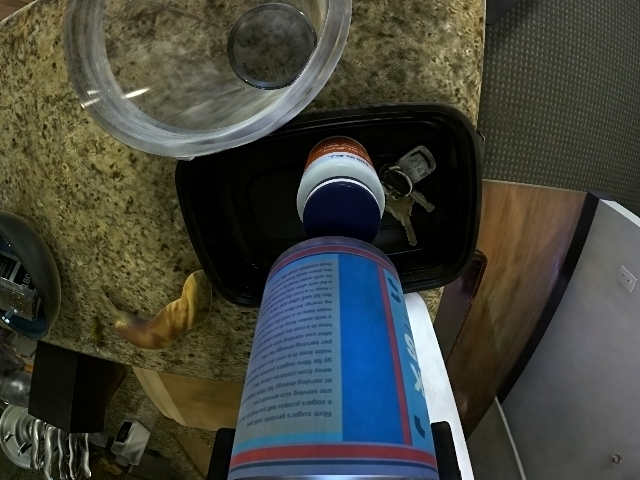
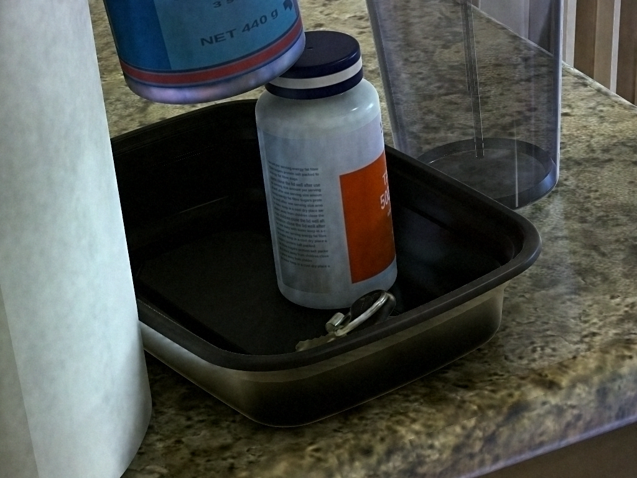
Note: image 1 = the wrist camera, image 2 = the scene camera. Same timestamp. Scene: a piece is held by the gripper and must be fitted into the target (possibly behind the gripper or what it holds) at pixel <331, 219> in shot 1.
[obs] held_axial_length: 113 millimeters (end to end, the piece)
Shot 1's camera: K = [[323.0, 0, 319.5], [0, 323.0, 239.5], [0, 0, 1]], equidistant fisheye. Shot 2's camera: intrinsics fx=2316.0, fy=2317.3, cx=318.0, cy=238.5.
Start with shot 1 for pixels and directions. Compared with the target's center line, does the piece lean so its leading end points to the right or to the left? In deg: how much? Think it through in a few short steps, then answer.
Leading end at (333,289)
50 mm back along its center line: (333,366)
If it were straight, that would be at (332,359)
The difference has a component of 1.4 px to the right
At about 2.32 px/mm, that's 1.4 / 2.32 = 0.6 mm
Its tail end leans asin(0.6 / 50) = 1° that way, so its leading end points to the left
Answer: left, 1°
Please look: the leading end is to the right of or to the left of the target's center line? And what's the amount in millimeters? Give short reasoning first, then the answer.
Leading end at (333,289), target at (331,219)
Gap along the axis ≈ 70.4 mm
Pushed straight in, it lands at (333,230)
Its miss has a component of 1.7 px to the right
Scale that way ≈ 1.38 px/mm
Offset = 1.7 / 1.38 = 1.2 mm
Answer: right, 1.2 mm
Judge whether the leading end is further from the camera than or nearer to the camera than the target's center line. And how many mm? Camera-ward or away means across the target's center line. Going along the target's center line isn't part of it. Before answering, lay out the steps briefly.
Shot 1: leading end at (333,289), target at (331,219)
Shot 2: leading end at (216,61), target at (256,214)
Let g be the gap along the axis, d the offset away from shot 1's camera, and s the offset to the right in shot 1
s ≈ 1.3 mm
In shot 1 it looks 37.6 mm out along the axis: 0.42 g + 0.91 d - 0.01 s = 37.6
In shot 2 it looks 61.4 mm out along the axis: 0.9 g - 0.16 d - 0.41 s = 61.4
Solving: g = 70.4 mm, d = 8.8 mm
Answer: further, 8.8 mm
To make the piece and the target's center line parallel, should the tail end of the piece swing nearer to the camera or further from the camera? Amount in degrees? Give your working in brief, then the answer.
If it were straight, the piece would be seen about 37° from end-on
It's seen about 43° from end-on
Its tail end leans 43 - 37 = 6° further from the camera, so its leading end points nearer to the camera
Answer: nearer, 6°
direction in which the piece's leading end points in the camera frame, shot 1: [0.02, -0.57, 0.82]
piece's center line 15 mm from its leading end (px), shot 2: (207,27)
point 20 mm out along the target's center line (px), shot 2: (250,170)
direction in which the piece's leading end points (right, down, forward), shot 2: [0.20, 0.85, 0.49]
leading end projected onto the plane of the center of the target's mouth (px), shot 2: (238,222)
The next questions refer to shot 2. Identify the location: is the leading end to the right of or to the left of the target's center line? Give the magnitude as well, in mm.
left, 7.8 mm
